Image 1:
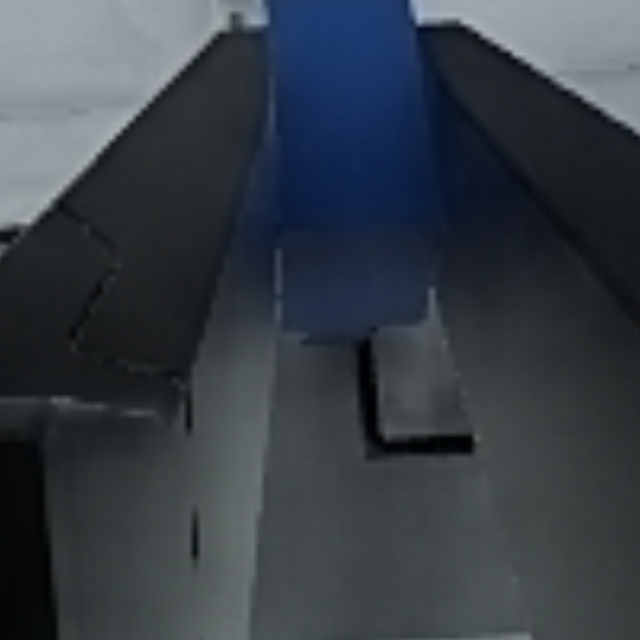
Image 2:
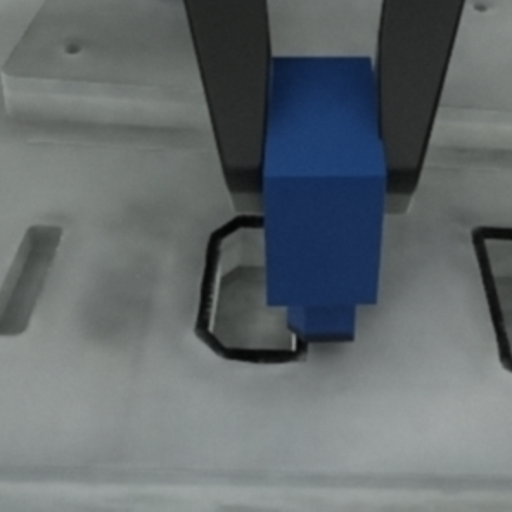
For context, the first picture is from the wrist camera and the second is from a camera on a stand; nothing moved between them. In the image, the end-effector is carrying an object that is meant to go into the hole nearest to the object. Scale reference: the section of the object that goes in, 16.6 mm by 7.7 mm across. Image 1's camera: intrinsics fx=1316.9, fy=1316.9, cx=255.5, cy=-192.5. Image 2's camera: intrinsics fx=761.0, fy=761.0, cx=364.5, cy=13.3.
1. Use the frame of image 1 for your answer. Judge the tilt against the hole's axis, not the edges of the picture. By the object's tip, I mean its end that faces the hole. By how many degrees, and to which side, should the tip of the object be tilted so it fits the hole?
5° to the right
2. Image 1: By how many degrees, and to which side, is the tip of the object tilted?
5° to the left
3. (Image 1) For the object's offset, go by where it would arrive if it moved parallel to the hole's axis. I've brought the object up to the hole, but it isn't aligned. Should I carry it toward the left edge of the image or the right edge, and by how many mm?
The right edge, 8.0 mm
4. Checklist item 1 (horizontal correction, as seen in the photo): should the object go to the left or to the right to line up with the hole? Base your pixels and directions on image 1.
Right
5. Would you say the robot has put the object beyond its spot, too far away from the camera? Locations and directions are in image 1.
Yes
